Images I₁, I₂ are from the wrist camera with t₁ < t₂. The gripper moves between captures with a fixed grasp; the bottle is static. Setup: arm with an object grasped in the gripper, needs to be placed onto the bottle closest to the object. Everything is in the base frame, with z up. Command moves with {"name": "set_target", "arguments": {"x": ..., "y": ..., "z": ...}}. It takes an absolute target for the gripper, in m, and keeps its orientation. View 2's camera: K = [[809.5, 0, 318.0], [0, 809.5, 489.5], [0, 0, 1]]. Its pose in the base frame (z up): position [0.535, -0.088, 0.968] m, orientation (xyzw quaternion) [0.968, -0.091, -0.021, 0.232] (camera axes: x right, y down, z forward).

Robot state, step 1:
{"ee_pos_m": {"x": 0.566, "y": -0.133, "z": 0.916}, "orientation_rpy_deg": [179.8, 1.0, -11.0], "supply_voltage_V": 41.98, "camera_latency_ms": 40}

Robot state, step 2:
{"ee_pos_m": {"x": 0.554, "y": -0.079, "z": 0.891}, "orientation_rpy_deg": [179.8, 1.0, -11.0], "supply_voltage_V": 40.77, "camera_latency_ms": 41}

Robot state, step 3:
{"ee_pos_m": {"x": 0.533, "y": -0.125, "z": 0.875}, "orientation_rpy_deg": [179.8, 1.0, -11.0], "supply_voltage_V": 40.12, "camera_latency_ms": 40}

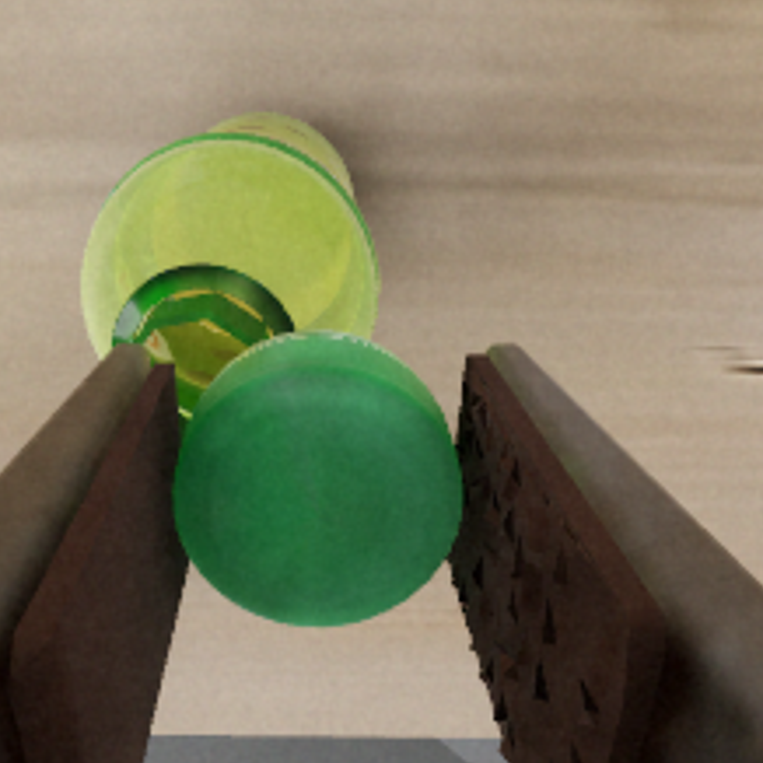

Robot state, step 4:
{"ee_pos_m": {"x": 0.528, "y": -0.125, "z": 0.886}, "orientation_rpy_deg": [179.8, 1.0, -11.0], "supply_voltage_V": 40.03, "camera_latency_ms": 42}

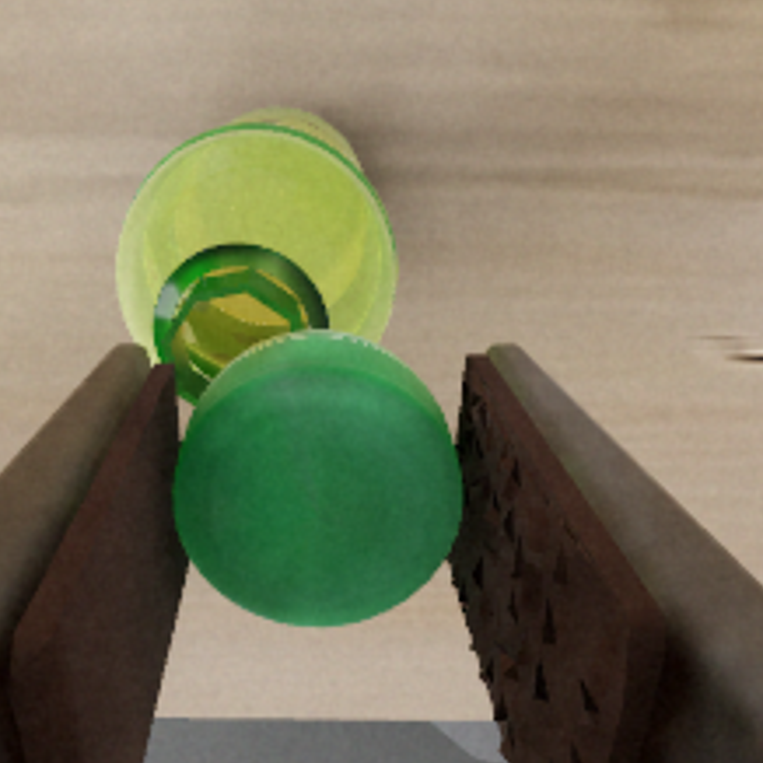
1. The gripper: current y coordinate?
-0.125 m

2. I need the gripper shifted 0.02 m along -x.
{"name": "set_target", "arguments": {"x": 0.508, "y": -0.125, "z": 0.886}}

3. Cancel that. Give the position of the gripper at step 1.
{"x": 0.566, "y": -0.133, "z": 0.916}
